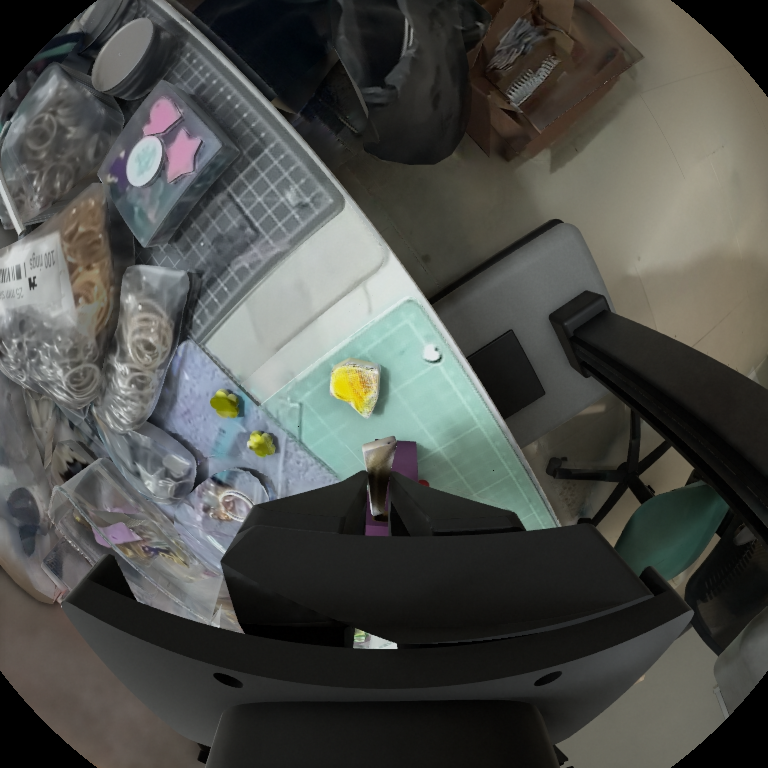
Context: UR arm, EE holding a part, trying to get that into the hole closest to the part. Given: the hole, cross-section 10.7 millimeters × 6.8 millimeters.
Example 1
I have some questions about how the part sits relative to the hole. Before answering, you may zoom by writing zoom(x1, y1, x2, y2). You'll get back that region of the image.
zoom(330, 440, 430, 540)
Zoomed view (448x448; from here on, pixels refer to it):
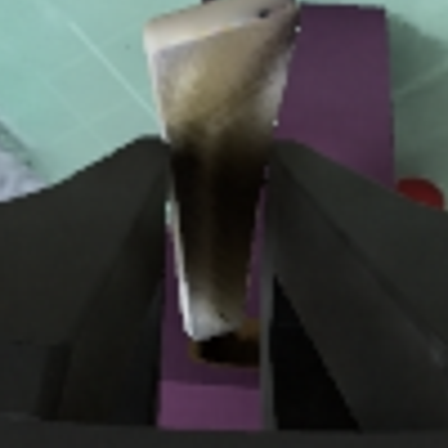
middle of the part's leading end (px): [212, 321]
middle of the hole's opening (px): [247, 342]
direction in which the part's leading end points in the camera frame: [-0.04, 0.86, 0.50]
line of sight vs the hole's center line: 43.9°
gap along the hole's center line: 4.7 mm
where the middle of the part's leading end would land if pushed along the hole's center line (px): [210, 353]

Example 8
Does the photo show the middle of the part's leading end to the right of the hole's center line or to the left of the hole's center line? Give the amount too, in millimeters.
left, 3.7 mm

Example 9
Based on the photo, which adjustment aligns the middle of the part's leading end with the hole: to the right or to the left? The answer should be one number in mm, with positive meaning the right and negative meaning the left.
3.7

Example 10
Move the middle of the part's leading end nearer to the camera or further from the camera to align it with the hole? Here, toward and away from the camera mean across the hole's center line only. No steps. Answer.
further

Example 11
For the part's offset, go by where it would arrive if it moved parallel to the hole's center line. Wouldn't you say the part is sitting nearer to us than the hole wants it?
Yes

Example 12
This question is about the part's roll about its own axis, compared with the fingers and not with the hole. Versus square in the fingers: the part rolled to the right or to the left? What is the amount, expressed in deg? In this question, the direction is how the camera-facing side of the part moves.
right, 13.9°

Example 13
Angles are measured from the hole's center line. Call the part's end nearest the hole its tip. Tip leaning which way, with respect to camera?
Away from the camera.

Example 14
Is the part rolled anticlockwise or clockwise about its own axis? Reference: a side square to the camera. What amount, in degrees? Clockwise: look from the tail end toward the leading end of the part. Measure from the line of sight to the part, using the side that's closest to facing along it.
anticlockwise, 14.9°

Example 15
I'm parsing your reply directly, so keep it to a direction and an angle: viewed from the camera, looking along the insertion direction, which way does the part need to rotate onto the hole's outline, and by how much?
clockwise 17.5°

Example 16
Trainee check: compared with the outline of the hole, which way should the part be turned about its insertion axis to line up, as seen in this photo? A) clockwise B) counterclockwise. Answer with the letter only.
A
